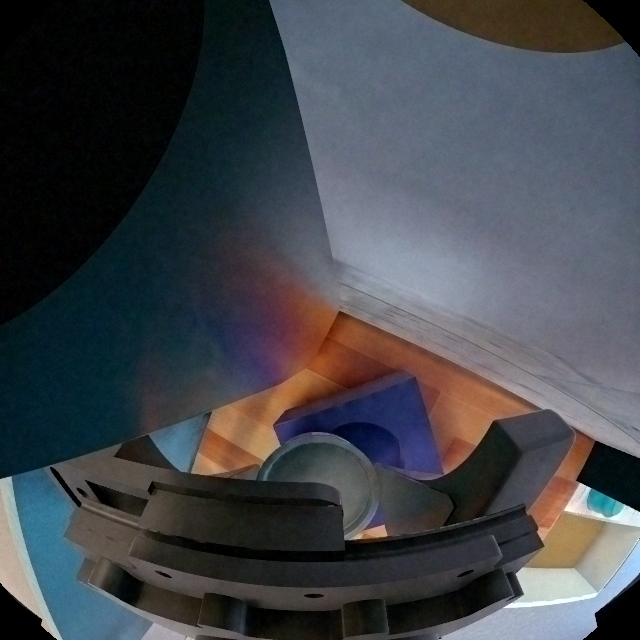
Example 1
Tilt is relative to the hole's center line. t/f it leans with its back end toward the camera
true
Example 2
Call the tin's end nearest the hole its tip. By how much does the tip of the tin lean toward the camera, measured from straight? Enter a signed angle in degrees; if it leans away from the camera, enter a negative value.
-13°
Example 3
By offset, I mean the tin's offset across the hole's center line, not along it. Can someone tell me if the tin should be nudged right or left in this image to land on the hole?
It should be nudged right.
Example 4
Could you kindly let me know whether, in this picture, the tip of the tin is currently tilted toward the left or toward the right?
The tip is tilted toward the left.
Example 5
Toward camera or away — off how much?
4.5 mm away from the camera.
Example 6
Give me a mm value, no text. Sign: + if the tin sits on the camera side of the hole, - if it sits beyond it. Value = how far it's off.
-4.5
